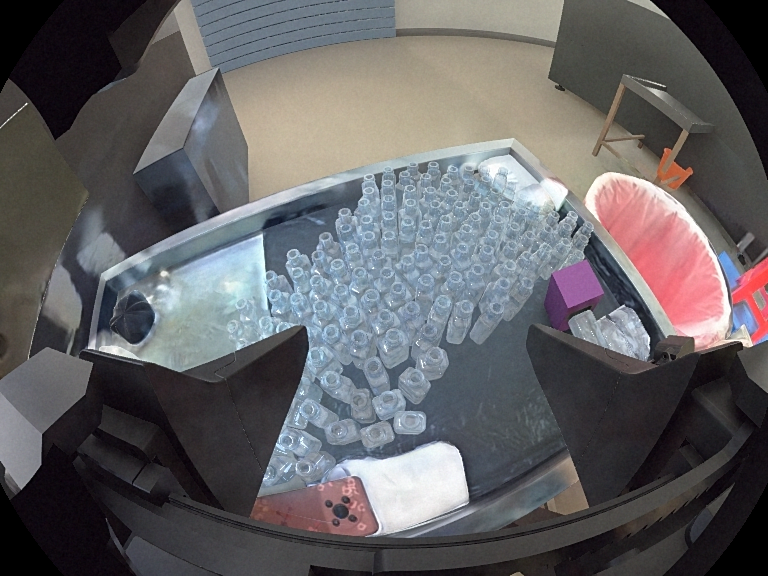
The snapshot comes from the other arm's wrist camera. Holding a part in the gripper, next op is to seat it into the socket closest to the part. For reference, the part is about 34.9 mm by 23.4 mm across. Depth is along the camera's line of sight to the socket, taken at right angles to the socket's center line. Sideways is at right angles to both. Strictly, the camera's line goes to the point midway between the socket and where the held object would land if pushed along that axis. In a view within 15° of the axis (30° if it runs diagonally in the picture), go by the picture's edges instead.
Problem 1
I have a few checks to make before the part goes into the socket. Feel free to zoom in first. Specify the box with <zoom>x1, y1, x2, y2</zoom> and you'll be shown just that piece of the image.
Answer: <zoom>520, 280, 620, 380</zoom>
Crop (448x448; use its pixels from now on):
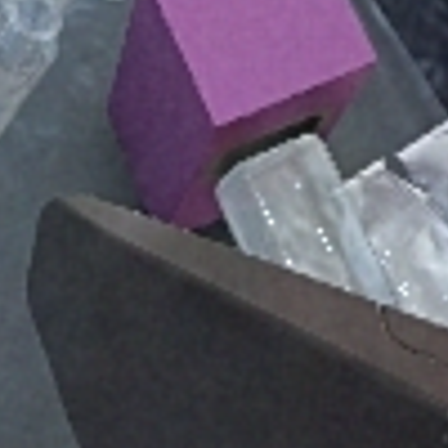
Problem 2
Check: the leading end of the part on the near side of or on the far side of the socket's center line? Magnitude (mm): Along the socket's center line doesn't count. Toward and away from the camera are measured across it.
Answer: Unclear from this view: somewhere between 9.0 mm to the near side and 14.0 mm to the far side. A closer look or another angle would help.
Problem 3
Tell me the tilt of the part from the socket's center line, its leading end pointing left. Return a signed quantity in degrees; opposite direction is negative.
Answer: 3
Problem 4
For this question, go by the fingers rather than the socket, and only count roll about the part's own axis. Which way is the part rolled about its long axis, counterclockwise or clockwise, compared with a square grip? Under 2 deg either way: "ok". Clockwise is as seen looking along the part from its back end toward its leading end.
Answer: counterclockwise
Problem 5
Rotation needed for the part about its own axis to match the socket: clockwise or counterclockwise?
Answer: counterclockwise
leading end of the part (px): (264,160)
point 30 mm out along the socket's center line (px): (306,237)
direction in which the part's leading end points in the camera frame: [-0.23, -0.84, 0.50]
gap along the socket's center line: 3.1 mm
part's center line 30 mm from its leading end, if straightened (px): (302,251)
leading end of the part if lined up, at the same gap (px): (271,155)
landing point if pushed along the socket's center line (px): (260,150)
